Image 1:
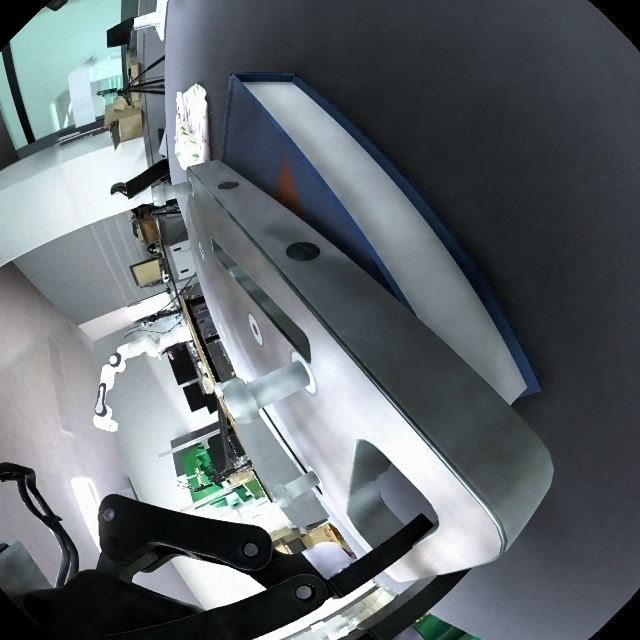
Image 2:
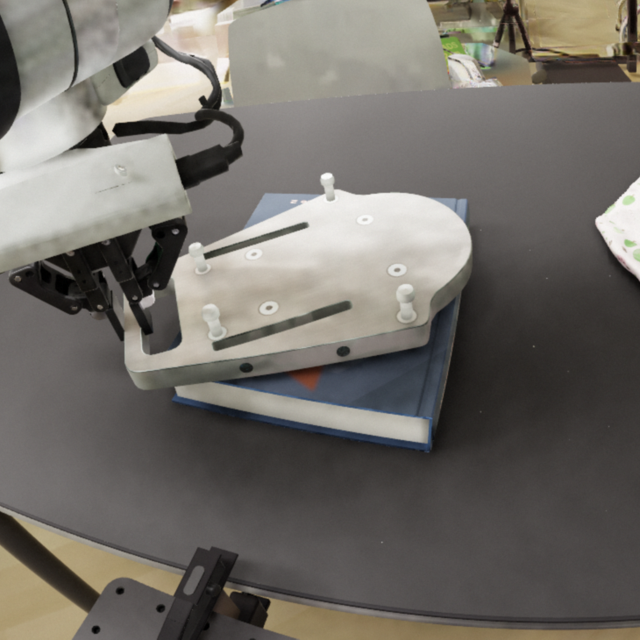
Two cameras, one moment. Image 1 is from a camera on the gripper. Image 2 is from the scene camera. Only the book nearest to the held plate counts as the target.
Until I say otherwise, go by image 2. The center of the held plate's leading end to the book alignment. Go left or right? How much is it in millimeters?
Right, 14 mm
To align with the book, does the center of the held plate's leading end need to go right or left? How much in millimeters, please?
Right, 14 mm
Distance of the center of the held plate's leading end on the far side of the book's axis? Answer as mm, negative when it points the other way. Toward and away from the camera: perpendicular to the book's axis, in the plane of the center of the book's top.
-17
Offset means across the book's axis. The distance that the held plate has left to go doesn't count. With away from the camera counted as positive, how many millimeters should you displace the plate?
17 mm
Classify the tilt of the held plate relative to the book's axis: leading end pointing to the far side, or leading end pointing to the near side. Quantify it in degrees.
Near side, 1 deg
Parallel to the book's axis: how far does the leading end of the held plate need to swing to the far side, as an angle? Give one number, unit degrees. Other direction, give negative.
1
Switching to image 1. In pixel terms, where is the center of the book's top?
(272, 334)
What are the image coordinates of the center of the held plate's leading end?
(276, 331)
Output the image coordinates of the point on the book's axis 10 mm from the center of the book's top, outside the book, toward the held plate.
(258, 339)
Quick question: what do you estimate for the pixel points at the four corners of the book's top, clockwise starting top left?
(238, 85), (489, 466), (298, 453), (223, 300)
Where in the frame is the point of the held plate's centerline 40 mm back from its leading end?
(212, 358)
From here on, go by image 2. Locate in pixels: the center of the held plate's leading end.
(302, 290)
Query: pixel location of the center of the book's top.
(317, 276)
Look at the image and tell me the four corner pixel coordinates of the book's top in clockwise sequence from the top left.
(264, 193), (444, 196), (398, 412), (154, 368)
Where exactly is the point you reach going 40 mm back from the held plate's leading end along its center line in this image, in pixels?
(293, 250)
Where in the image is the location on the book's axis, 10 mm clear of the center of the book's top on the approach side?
(315, 267)
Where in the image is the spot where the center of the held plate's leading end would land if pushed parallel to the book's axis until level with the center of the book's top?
(303, 293)
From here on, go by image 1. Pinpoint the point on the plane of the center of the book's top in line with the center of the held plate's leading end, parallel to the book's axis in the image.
(281, 329)
